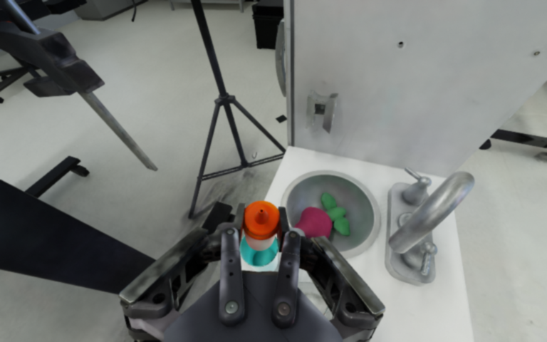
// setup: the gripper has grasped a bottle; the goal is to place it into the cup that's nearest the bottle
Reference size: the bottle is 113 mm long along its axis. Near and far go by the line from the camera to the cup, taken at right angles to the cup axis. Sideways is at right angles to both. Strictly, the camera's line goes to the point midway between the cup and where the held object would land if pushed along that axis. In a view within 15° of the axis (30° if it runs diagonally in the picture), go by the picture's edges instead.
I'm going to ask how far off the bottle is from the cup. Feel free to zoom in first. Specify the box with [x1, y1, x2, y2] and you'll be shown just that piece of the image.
[200, 160, 330, 290]
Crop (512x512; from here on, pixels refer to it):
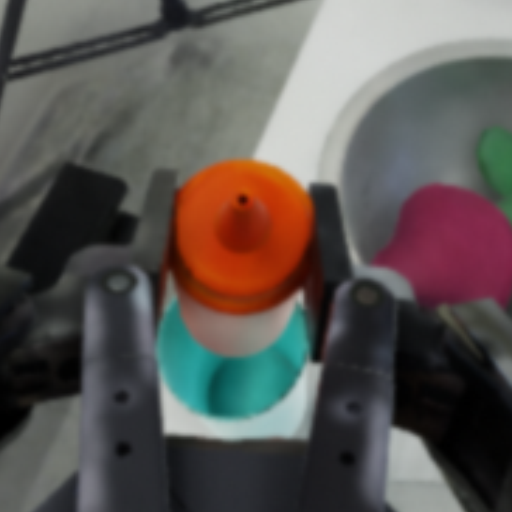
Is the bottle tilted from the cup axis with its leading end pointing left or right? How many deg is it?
4° left
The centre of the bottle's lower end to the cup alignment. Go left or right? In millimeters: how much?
5 mm left
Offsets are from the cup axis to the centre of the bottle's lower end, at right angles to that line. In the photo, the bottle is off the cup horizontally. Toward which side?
The right side
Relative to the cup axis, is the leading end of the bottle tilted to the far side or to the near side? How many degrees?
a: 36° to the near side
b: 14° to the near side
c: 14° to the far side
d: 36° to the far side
c
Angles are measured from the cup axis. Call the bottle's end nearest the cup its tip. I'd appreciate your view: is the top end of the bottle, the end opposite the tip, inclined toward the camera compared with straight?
Yes
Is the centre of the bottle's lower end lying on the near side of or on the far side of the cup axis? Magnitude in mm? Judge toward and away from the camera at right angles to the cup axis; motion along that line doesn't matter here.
9 mm to the far side
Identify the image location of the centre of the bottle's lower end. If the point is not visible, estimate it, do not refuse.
x=236, y=298
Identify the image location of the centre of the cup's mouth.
x=232, y=339
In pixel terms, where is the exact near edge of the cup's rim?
x=258, y=411
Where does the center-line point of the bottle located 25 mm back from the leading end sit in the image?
x=237, y=283
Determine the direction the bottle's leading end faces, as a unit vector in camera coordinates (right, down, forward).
[-0.07, 0.45, 0.89]
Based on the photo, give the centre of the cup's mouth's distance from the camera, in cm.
27.7 cm
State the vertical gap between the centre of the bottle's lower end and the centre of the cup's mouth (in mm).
7
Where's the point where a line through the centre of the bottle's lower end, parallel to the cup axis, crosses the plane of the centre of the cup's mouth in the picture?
x=239, y=306
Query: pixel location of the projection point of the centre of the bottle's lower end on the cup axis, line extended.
x=229, y=331
